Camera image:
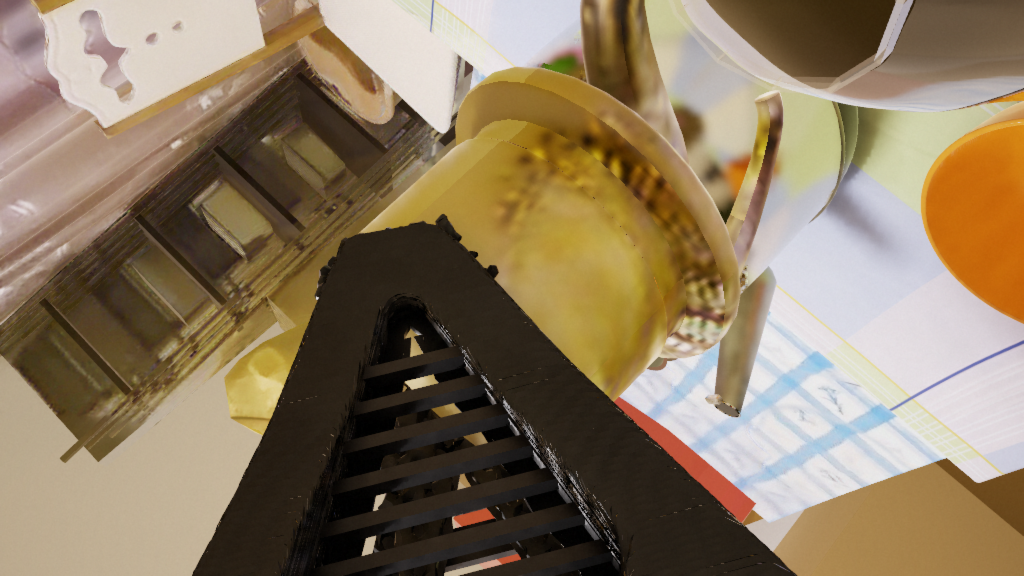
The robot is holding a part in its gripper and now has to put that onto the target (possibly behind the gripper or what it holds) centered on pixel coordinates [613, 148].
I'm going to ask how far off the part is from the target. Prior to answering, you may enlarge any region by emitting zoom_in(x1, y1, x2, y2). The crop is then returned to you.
zoom_in(370, 50, 880, 560)
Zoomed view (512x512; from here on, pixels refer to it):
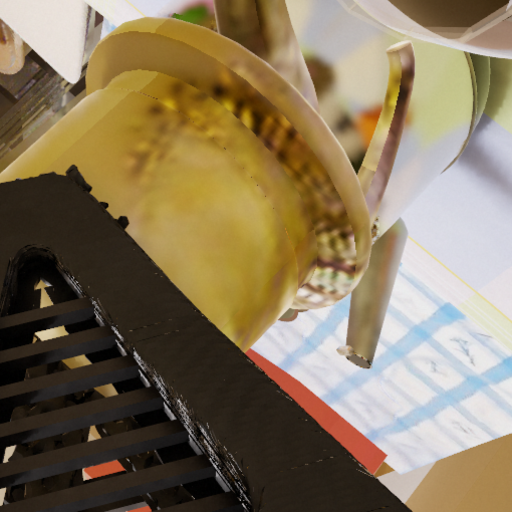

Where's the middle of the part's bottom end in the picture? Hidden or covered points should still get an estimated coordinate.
(230,161)

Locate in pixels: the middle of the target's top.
(244,98)

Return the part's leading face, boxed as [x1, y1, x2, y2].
[107, 13, 376, 288]

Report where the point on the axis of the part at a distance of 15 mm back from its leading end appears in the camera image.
(177,212)

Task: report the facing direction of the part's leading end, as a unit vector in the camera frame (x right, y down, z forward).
[0.67, -0.64, 0.37]

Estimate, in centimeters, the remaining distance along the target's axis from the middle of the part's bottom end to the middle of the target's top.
1.12 cm

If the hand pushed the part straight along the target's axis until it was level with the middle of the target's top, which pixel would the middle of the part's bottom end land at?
(268,125)

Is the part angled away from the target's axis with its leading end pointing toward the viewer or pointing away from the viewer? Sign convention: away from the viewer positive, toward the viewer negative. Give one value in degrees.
1

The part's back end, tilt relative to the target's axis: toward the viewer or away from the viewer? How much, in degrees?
1° toward

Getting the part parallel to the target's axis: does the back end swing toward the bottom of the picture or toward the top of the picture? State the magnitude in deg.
0°

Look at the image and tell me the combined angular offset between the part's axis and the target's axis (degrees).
1
